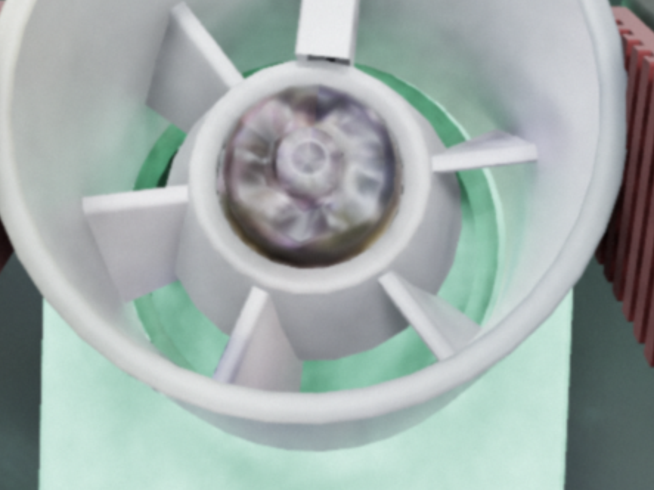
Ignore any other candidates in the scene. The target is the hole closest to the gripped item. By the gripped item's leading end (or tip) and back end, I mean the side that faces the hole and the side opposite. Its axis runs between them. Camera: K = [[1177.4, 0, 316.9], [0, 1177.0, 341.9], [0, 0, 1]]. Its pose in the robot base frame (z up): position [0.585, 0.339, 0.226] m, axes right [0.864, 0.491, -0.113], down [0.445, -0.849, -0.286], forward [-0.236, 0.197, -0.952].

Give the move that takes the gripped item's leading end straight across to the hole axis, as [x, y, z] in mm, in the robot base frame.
[-0.2, 0.1, 0.1]

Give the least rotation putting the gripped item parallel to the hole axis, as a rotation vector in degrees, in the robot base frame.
[9, 7, -1]

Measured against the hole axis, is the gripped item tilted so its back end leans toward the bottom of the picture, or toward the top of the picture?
up

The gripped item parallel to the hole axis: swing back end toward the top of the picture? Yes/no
no

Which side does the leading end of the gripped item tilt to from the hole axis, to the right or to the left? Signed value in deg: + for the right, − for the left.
1

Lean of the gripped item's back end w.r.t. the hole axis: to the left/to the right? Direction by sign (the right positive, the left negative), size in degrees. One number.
-1

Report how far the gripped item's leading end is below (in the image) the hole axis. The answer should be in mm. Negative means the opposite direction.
0.2

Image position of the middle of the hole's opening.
[311, 246]

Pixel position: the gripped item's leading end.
[314, 242]

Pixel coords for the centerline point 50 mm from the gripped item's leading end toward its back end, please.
[306, 118]

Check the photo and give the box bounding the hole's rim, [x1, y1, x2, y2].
[124, 56, 498, 432]

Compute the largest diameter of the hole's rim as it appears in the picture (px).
376 px

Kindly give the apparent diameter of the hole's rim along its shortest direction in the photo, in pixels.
371 px

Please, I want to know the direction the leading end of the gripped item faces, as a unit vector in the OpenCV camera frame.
[0.01, 0.14, 0.99]

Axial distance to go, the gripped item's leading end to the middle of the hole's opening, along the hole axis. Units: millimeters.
Can't tell exactly from nearly end-on: about 9 to 28 mm. A side view would settle it.

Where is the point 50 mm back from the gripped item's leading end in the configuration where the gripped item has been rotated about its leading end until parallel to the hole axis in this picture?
[319, 224]

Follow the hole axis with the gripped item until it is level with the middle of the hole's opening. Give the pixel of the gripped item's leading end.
[312, 247]
